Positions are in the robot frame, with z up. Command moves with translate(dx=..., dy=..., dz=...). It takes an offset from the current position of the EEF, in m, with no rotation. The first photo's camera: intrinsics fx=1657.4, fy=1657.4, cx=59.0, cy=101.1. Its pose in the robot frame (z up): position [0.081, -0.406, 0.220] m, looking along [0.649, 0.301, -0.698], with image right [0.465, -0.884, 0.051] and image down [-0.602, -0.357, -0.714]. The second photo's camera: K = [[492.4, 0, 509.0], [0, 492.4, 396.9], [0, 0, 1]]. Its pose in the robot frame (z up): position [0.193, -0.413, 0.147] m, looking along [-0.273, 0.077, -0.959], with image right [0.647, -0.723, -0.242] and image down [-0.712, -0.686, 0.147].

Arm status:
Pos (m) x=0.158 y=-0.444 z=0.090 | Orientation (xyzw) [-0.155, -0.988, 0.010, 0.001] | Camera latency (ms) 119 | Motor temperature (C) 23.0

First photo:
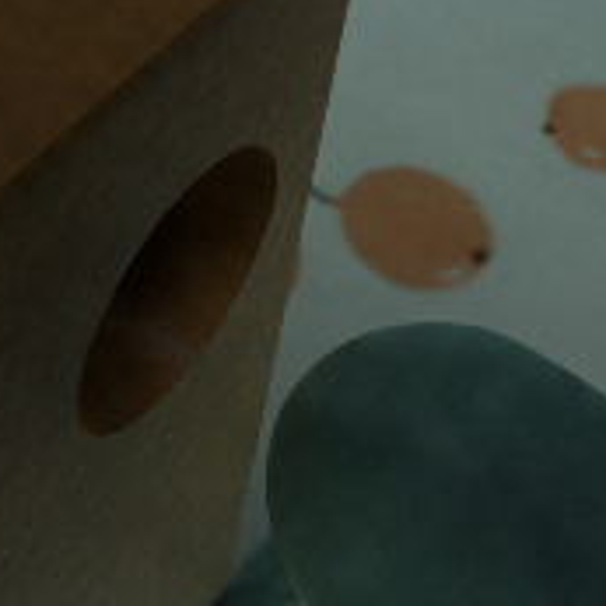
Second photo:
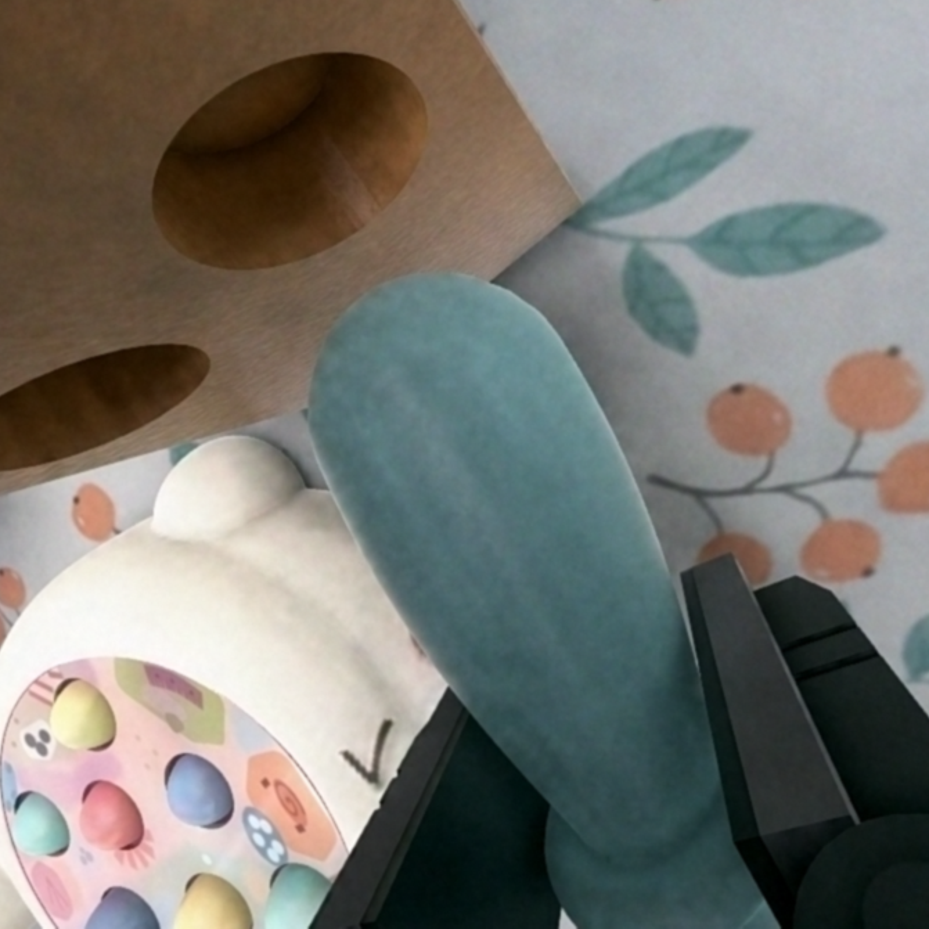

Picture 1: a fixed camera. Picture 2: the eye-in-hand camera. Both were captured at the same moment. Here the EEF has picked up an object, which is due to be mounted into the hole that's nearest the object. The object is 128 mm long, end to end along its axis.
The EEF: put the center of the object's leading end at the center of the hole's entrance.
translate(dx=0.004, dy=0.014, dz=0.002)
